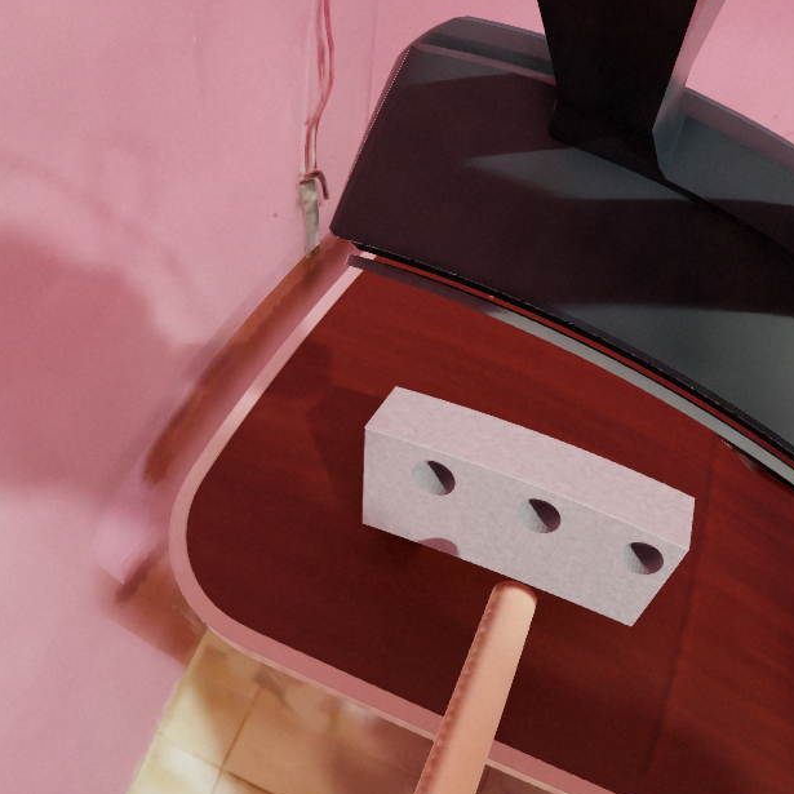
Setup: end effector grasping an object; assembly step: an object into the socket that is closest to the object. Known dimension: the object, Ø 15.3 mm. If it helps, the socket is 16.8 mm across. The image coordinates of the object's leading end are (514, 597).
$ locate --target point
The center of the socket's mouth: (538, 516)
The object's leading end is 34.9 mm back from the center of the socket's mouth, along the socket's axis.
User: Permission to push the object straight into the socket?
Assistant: No. Tilt the object's rear end 6° away from the camera, pivoting on its leading end. Move the object 2 mm left and 5 mm towards the camera. Then slide it straight in.
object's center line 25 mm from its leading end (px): (494, 654)
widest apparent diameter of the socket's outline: 47 px
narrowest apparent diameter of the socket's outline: 32 px
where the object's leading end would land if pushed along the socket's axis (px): (540, 526)
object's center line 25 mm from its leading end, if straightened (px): (491, 658)
